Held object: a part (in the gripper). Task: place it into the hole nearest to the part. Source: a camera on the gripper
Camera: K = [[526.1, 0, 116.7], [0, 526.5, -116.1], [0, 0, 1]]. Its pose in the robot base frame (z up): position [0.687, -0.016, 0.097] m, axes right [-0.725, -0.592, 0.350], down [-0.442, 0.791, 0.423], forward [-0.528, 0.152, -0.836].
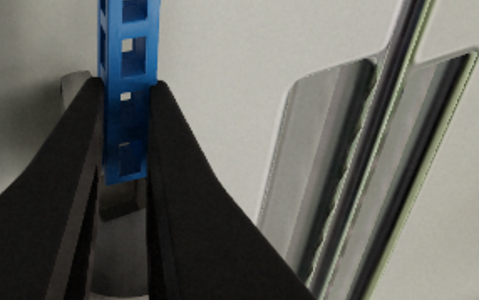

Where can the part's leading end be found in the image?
(124, 166)
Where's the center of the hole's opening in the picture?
(121, 191)
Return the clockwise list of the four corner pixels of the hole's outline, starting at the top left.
(87, 179), (138, 163), (156, 204), (102, 223)
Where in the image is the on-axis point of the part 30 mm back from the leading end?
(127, 40)
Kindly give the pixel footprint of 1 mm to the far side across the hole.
4.7
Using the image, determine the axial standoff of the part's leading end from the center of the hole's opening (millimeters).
4.2 mm
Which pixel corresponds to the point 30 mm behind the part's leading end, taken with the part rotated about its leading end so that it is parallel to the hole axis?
(132, 55)
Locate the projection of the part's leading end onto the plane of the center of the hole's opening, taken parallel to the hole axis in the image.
(123, 179)
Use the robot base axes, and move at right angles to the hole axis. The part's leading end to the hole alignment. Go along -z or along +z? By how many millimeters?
+z, 2.4 mm
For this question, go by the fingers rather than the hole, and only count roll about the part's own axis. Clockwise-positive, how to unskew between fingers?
+19°
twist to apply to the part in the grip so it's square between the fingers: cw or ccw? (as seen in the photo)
cw
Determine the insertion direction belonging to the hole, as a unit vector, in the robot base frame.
[-0.60, 0.80, 0.00]
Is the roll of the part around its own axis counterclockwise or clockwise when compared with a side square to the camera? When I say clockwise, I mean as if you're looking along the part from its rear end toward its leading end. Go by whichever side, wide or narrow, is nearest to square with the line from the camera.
counterclockwise
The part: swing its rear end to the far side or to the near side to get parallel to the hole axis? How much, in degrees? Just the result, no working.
near side, 7°
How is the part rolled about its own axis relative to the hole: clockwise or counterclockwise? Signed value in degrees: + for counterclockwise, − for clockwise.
-4
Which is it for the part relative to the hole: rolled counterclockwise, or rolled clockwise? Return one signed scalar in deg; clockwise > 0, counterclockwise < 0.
4
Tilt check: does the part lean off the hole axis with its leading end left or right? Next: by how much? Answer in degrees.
right, 2°
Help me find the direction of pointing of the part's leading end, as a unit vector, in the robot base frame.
[-0.58, 0.81, 0.13]
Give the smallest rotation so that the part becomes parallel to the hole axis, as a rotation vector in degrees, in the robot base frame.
[-6, -5, 1]
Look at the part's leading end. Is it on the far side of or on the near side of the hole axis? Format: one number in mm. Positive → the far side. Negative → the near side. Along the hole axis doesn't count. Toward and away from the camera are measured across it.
2.7
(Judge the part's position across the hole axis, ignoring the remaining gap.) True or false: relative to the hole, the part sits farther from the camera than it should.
True
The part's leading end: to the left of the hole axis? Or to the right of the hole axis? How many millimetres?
right, 0.2 mm
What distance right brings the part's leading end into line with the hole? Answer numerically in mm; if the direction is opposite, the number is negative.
-0.2
